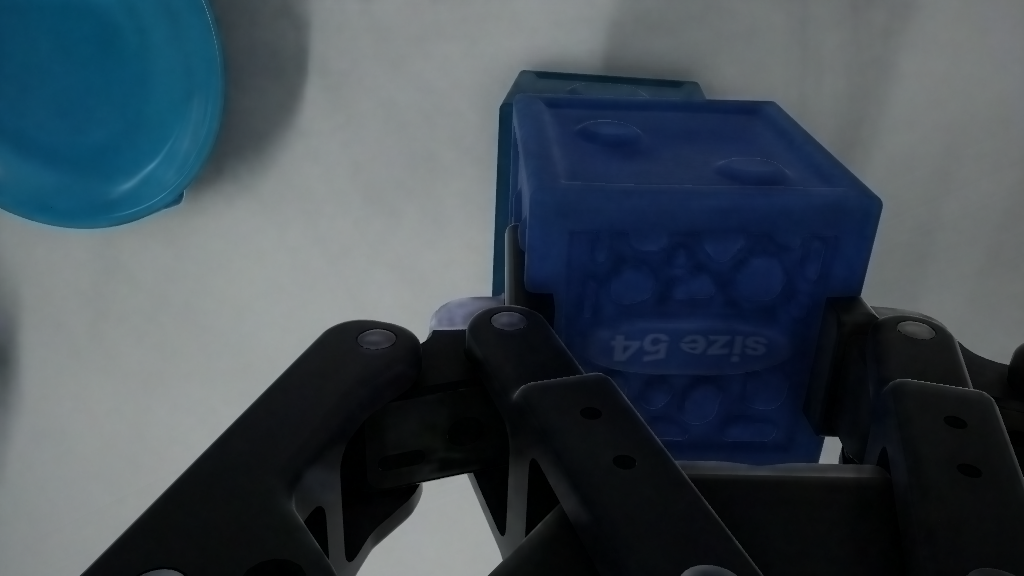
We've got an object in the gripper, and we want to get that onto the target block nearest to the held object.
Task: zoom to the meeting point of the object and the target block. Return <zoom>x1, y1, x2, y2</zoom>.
<zoom>390, 0, 960, 570</zoom>
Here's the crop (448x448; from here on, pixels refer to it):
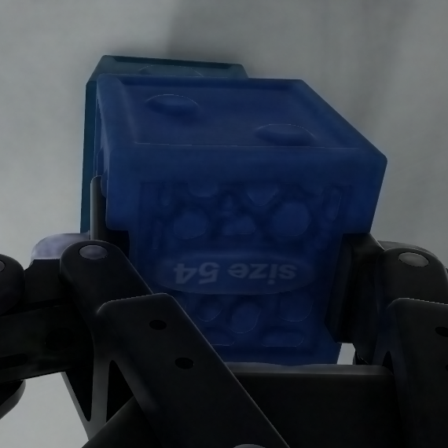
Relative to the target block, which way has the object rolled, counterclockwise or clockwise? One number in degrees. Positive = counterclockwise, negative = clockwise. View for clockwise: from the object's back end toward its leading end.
0
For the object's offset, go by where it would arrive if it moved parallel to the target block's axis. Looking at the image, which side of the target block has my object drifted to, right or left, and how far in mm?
Right, 7.8 mm
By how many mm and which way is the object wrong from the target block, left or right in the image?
7.8 mm right
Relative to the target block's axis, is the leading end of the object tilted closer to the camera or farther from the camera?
Closer
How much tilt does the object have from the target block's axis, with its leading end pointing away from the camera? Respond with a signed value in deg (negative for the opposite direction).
-7
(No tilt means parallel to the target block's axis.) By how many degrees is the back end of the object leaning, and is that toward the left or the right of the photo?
7°, toward the right.
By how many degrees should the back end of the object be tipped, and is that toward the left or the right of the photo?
7°, toward the left.
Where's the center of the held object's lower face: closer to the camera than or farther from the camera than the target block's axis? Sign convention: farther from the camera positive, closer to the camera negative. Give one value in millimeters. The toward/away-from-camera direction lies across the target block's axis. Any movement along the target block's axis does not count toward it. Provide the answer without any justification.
-10.9
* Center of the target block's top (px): (164, 170)
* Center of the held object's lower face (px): (190, 170)
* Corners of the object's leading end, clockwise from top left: (97, 71), (304, 77), (272, 256), (89, 253)
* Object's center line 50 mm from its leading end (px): (227, 266)
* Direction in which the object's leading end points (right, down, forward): [-0.03, -0.47, 0.88]
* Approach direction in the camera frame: [0.09, -0.38, 0.92]
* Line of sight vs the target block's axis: 18°
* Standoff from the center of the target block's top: 35.6 mm
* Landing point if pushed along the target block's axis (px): (187, 136)
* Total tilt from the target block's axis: 9°
